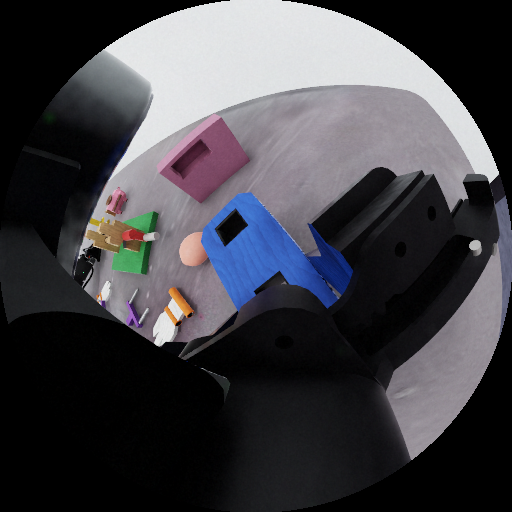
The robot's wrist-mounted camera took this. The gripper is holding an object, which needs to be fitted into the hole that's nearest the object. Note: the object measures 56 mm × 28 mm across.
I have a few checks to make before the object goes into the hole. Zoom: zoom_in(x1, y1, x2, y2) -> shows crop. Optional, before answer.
zoom_in(100, 80, 370, 350)
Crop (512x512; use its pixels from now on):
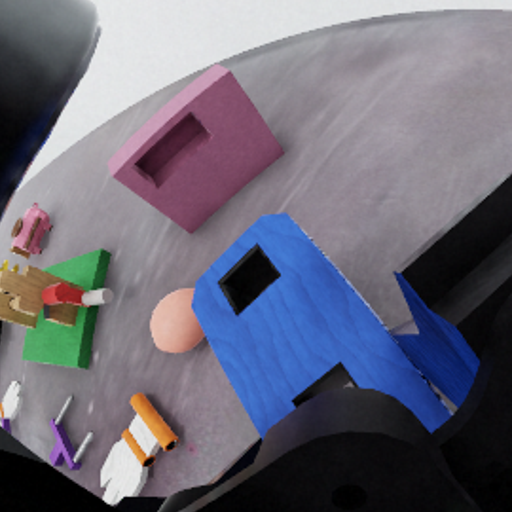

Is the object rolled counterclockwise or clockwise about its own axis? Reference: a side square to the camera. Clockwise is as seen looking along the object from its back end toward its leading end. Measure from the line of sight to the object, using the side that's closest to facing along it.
Counterclockwise

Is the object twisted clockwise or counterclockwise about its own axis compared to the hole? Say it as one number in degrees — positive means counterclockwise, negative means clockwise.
5

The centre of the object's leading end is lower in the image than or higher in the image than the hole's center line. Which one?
Higher

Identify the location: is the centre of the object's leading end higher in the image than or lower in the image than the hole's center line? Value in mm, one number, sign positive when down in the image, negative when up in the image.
-7.5

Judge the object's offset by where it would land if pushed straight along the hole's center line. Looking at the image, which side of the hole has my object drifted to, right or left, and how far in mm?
Left, 5.7 mm

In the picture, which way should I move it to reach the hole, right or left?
right

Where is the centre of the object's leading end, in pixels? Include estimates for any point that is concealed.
(245,260)

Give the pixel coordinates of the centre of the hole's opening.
(173,151)

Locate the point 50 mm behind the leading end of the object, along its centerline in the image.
(304,346)

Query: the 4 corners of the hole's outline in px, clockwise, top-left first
(130,167), (191,111), (214,137), (157,188)

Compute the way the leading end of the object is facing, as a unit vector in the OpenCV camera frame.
[-0.52, -0.75, 0.40]

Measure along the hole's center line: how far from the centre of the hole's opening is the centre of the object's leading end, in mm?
Can't tell exactly at this size: roughly 121 to 149 mm. A closer look would help.

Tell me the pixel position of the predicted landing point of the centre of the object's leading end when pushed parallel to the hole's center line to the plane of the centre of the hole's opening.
(163,145)

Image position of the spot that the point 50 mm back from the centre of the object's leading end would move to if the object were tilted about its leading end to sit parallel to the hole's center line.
(306,345)
